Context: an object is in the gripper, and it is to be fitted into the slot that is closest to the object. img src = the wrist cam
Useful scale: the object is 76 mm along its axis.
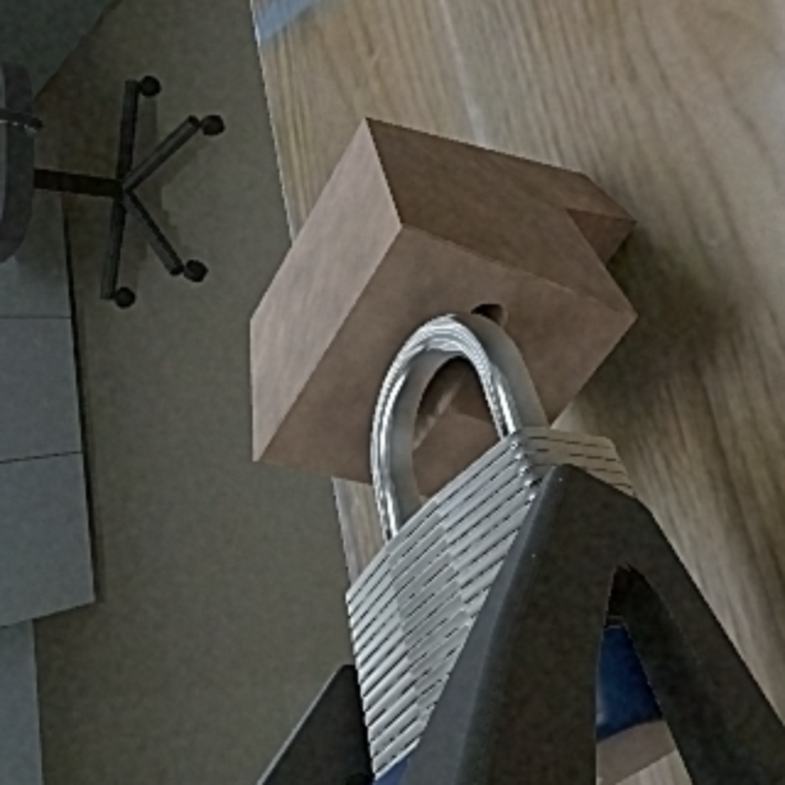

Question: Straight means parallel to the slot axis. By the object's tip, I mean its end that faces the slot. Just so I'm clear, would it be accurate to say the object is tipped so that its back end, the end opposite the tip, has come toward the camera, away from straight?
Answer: No

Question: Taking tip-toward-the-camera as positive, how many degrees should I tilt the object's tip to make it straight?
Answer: -12 degrees

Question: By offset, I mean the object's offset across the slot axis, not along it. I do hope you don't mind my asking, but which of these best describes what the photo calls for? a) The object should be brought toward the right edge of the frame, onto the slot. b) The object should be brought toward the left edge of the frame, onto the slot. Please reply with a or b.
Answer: a

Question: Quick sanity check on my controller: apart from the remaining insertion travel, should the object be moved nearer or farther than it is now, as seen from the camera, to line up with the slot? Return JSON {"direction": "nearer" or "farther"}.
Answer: {"direction": "farther"}

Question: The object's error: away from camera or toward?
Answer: Toward the camera.
